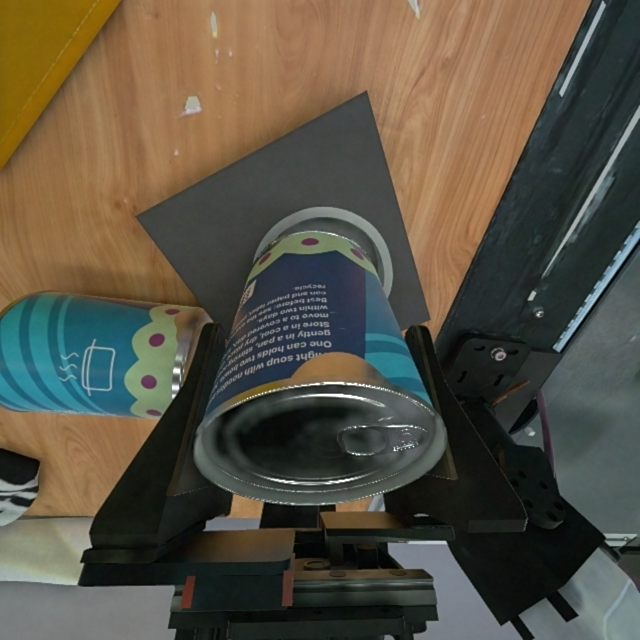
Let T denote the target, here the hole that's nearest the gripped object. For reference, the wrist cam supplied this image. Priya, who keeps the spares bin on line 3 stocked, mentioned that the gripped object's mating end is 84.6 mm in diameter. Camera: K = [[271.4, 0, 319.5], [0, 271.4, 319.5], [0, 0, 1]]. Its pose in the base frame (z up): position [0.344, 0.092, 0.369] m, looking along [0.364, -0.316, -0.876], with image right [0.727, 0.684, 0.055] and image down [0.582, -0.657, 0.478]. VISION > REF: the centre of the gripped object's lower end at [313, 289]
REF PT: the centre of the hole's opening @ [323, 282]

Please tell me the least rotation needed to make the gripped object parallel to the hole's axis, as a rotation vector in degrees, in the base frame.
[-8, -7, 0]
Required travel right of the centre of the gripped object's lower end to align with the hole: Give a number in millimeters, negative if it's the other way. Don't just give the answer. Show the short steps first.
Leading end at [313, 289], hole at [323, 282]
Gap along the axis ≈ 8.6 mm
Pushed straight in, it lands at [313, 285]
Its miss has a component of 10.3 px left
Scale that way ≈ 1.44 px/mm
Offset = 10.3 / 1.44 = 7.2 mm
So: 7.2
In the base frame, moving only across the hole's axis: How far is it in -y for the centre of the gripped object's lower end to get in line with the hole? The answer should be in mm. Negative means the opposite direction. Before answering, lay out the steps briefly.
Move right ≈ 7.2 mm, along [0.64, 0.77, 0.00]
Move away from the camera ≈ -0.9 mm, along [0.77, -0.64, 0.00]
y: 7.2 × 0.77 + -0.9 × -0.64 = 6.1 mm
So: -6.1
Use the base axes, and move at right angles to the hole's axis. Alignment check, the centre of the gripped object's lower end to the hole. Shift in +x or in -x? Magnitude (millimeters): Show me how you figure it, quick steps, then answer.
Move right ≈ 7.2 mm, along [0.64, 0.77, 0.00]
Move away from the camera ≈ -0.9 mm, along [0.77, -0.64, 0.00]
x: 7.2 × 0.64 + -0.9 × 0.77 = 3.9 mm
So: +x, 3.9 mm
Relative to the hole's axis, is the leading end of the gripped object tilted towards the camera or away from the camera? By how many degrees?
Towards, 10 degrees
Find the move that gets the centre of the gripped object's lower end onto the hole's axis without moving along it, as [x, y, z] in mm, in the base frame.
[3.9, 6.1, 0.0]
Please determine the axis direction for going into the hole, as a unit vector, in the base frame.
[0.00, 0.00, -1.00]
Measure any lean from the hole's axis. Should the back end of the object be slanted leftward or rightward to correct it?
It should be slanted rightward.
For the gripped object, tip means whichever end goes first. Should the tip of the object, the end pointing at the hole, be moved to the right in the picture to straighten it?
No
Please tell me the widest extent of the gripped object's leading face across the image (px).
126 px
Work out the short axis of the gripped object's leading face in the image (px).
107 px
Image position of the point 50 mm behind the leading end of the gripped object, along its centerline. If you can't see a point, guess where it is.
[316, 341]
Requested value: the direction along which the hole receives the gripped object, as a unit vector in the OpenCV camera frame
[-0.06, -0.48, 0.88]
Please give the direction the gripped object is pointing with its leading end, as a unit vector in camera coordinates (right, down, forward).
[-0.05, -0.63, 0.78]
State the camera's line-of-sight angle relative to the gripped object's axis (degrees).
32 degrees
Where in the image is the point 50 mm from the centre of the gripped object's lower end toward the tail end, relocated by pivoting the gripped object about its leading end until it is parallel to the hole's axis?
[316, 327]
